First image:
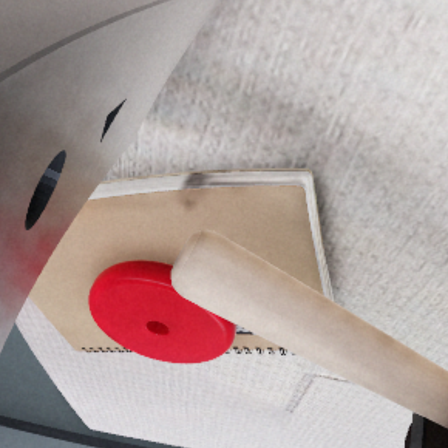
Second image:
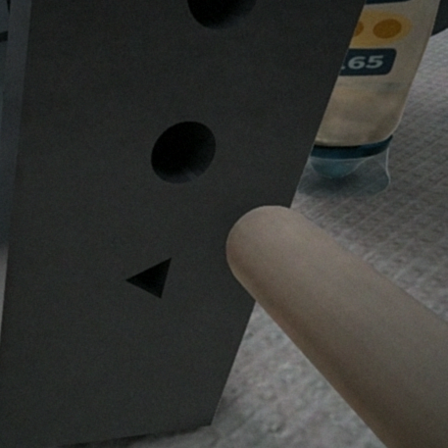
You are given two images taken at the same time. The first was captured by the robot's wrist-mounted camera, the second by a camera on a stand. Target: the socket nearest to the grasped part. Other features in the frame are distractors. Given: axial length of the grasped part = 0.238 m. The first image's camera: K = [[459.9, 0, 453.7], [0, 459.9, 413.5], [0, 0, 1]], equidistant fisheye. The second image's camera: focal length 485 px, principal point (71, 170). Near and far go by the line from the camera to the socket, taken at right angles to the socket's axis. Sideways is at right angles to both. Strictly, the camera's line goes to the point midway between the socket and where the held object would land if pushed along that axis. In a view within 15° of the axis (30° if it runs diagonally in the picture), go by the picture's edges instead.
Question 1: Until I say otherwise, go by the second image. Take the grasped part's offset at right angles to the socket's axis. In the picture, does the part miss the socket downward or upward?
It misses downward in the picture.
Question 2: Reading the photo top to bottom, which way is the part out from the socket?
Toward the bottom
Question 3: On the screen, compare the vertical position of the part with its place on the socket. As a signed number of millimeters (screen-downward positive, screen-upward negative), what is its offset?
+2 mm
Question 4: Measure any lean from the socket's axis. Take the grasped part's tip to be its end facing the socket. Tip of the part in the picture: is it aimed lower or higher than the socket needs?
lower
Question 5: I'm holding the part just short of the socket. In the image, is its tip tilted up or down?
Down
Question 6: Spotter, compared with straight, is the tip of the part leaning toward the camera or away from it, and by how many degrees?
Away from the camera, 2°
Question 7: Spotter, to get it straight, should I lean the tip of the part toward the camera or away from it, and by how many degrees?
Toward the camera, 2°
